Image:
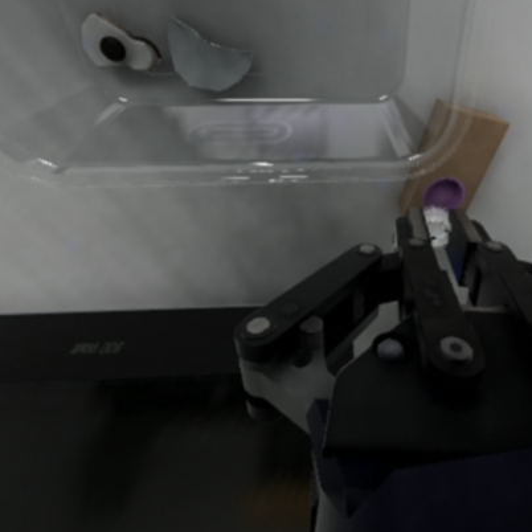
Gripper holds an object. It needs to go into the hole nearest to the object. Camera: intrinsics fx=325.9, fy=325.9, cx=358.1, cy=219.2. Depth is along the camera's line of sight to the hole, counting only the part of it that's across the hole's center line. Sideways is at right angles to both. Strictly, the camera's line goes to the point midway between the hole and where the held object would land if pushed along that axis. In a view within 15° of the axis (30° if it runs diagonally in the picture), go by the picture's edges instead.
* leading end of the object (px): [434, 220]
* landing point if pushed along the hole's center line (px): [426, 205]

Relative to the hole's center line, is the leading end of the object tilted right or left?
right

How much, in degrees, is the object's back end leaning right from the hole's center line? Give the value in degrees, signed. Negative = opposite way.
-12.3
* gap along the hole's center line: 16 mm
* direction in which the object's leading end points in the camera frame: [0.14, -0.58, 0.80]
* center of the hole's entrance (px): [443, 196]
